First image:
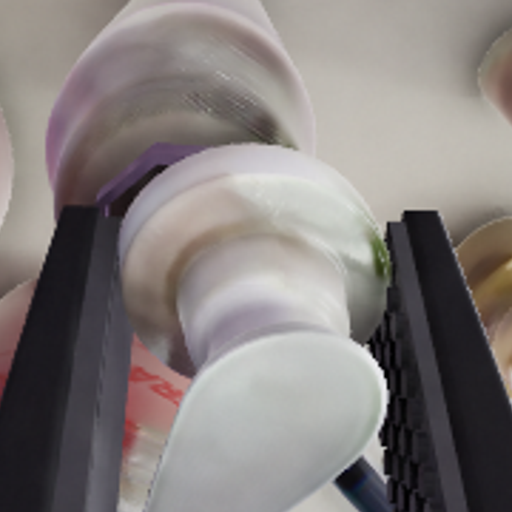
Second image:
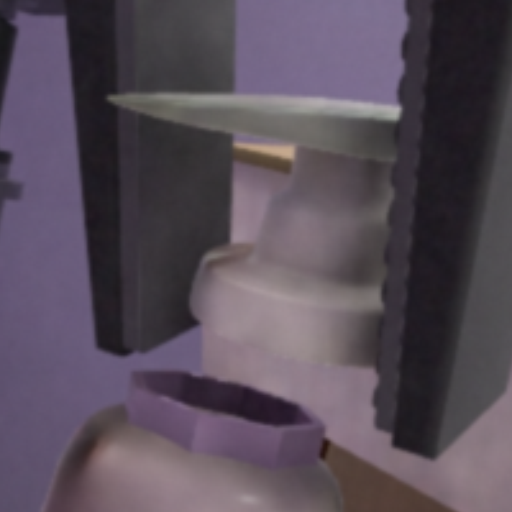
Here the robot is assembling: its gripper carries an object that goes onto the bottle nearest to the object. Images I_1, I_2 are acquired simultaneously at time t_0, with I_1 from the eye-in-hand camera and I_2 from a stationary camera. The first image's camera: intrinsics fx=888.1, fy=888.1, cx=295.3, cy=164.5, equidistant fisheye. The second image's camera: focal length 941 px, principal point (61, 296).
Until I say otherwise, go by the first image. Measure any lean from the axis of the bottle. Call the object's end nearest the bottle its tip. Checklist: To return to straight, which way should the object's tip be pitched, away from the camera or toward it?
The tip should be pitched 11° away from the camera.
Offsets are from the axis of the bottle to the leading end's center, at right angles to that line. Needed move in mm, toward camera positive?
-2.9 mm
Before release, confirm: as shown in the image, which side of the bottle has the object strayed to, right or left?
Right
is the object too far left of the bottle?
no
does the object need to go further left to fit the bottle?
yes
